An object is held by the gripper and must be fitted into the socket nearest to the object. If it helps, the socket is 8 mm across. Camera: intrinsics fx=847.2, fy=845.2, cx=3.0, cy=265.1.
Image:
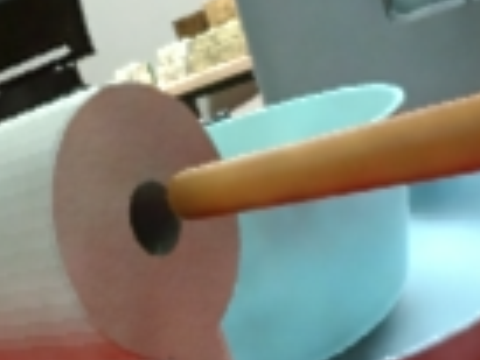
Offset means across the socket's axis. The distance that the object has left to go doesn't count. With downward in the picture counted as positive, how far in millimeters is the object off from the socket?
-2 mm

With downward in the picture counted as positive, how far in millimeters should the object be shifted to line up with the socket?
+2 mm

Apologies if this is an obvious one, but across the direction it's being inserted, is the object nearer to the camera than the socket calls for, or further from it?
further

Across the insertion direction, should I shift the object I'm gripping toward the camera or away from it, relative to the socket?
I should shift it toward the camera.
